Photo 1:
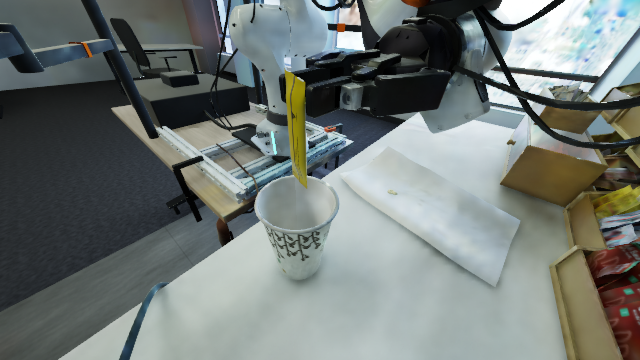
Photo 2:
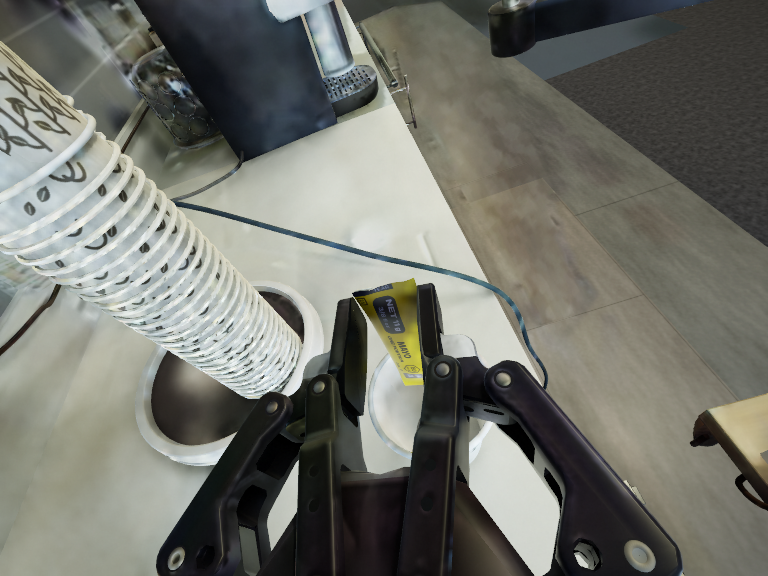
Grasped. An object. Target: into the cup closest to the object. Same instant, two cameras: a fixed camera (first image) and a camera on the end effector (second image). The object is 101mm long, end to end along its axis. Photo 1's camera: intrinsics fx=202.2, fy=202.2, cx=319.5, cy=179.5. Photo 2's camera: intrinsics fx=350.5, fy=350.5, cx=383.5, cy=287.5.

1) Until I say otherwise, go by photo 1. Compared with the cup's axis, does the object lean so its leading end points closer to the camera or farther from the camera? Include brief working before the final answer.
If it were straight, the object would be seen about 53° from end-on
It's seen about 50° from end-on
Its top leans 53 - 50 = 3° closer to the camera, so its leading end points farther from the camera
Final answer: farther
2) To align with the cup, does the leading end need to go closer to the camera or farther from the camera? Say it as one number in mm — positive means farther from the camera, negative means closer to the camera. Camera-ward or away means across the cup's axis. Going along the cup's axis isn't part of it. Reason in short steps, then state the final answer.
Photo 1: leading end at [299, 181], cup at [297, 199]
Photo 2: leading end at [427, 384], cup at [429, 391]
Let g be the gap along the axis, d the offset away from photo 1's camera, and s the offset to the right in photo 1
s ≈ 2.1 mm
In photo 1 it looks 18.0 mm out along the axis: 0.74 g + 0.67 d = 18.0
In photo 2 it looks 4.2 mm out along the axis: 0.38 g - 0.72 d - 0.57 s = 4.2
Solving: g = 21.1 mm, d = 3.6 mm
Final answer: -3.6
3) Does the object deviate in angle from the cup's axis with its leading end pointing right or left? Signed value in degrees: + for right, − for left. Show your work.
Leading end at [299, 181]
50 mm back along its center line: [296, 137]
If it were straight, that would be at [298, 136]
The difference has a component of 1.7 px left
At about 1.16 px/mm, that's 1.7 / 1.16 = 1.5 mm
Its top leans asin(1.5 / 50) = 2° that way, so its leading end points right
Final answer: 2
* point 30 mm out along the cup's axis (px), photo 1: [297, 176]
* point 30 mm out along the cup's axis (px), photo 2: [421, 373]
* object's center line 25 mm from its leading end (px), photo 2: [419, 365]
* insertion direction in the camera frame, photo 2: [0.26, 0.59, 0.76]
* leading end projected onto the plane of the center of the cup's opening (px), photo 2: [432, 396]
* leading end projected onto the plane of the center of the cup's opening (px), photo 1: [299, 197]
